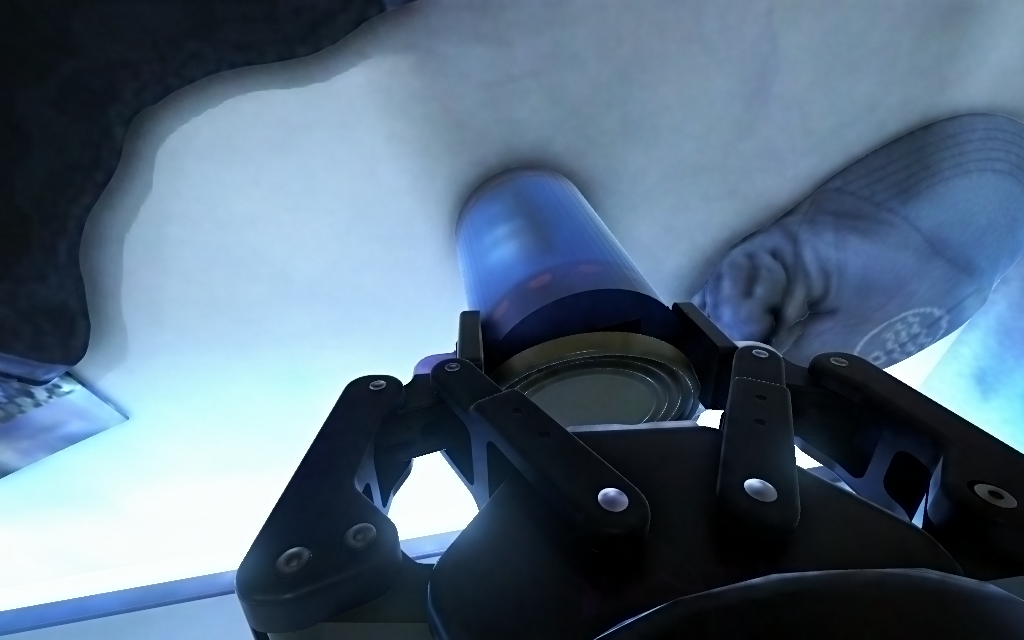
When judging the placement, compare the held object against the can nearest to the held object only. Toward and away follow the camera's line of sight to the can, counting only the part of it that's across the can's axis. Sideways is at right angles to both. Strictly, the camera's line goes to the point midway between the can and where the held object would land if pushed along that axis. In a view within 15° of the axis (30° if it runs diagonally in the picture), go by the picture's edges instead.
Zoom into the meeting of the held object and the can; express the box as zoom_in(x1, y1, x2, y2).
zoom_in(350, 240, 740, 630)
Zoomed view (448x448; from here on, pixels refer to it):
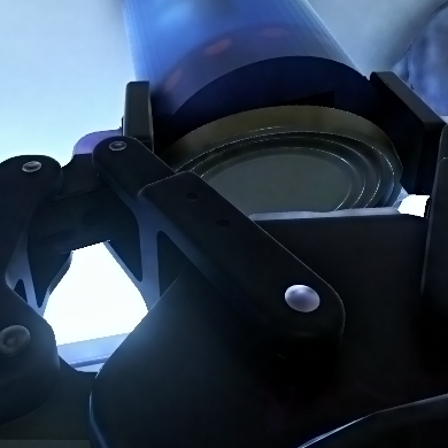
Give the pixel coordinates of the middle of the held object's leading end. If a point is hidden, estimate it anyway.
[268, 187]
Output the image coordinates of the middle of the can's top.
[270, 156]
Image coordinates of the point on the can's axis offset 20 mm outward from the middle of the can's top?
[292, 207]
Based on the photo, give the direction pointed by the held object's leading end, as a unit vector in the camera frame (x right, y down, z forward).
[-0.07, -0.73, 0.68]
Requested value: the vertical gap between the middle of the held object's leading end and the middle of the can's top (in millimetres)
7.8 mm
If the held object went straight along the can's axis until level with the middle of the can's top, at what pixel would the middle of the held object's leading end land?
[261, 168]
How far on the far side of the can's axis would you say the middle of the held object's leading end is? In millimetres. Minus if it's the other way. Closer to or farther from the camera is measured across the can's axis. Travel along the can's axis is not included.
3.6
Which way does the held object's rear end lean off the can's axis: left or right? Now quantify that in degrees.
left, 9 degrees
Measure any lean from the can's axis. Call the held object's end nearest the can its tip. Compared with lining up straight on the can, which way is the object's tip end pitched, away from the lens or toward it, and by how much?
Toward the lens, 6°
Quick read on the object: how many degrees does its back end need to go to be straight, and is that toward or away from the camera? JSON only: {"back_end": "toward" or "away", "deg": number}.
{"back_end": "toward", "deg": 6}
